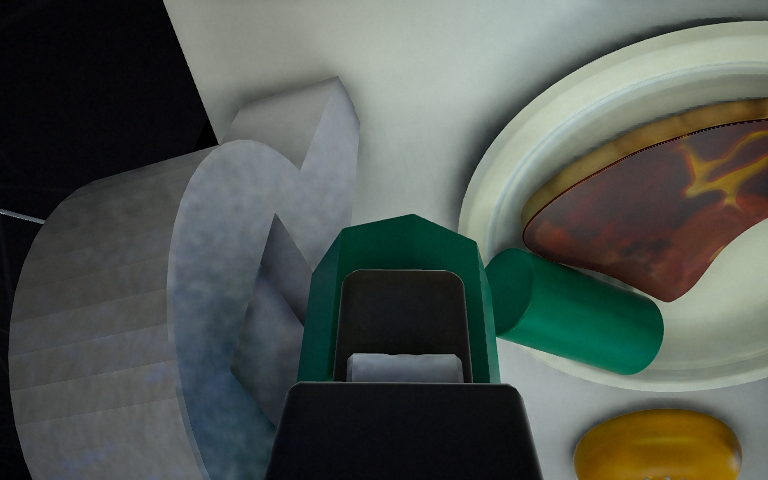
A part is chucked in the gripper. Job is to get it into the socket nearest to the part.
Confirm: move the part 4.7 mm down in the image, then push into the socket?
No. That move goes the wrong way. Tilt the part's tail end 6° toward the camera, pivoting on its leading end. Move the part 4.7 mm up in the image. Then slide it straight in.
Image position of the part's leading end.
[314, 364]
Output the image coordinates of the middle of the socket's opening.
[298, 345]
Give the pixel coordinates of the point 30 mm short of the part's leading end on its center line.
[453, 340]
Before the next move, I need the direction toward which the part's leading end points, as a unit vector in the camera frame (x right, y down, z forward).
[-0.96, 0.20, 0.21]
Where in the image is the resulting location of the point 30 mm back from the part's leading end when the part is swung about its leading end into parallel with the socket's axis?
[450, 340]
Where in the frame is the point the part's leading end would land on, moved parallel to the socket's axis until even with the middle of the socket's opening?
[301, 366]
